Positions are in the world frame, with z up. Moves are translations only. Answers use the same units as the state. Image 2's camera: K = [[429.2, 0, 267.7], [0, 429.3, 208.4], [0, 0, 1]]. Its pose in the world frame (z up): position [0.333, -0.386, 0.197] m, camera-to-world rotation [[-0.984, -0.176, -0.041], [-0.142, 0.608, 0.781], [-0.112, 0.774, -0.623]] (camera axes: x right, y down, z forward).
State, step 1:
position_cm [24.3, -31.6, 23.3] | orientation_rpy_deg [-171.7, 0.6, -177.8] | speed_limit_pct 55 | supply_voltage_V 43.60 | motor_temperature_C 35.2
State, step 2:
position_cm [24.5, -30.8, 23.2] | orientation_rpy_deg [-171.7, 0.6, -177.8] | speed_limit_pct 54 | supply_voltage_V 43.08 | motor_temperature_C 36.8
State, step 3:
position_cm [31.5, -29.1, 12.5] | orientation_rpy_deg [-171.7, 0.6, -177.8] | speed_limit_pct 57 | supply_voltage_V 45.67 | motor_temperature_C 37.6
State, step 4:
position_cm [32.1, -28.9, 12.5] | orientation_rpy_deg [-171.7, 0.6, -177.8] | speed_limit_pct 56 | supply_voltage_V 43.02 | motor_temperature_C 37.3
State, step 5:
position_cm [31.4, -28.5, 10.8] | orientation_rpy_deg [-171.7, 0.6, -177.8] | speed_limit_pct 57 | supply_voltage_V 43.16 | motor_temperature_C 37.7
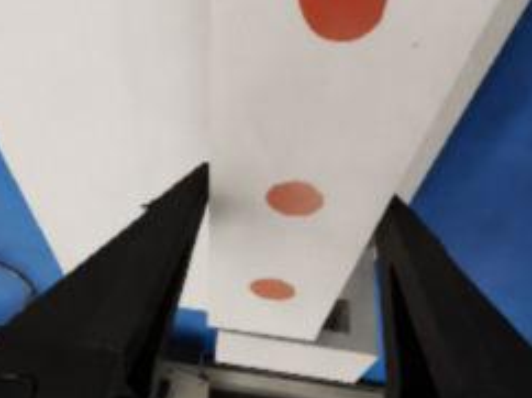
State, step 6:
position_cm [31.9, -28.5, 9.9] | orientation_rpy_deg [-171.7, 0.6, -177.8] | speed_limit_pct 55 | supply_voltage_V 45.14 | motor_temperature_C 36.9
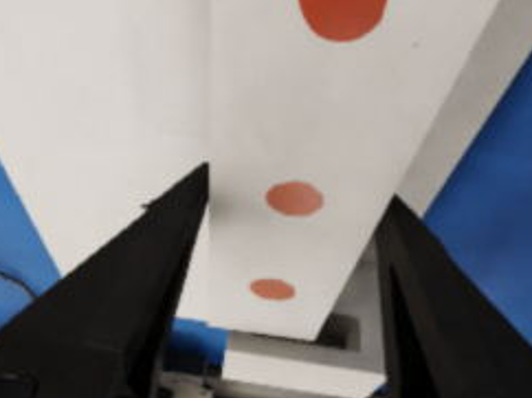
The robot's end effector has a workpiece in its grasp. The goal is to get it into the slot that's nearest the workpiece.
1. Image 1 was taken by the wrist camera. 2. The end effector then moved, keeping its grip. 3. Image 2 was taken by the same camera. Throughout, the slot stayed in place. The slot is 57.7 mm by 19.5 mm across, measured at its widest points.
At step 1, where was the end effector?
[24.3, -31.6, 23.3]
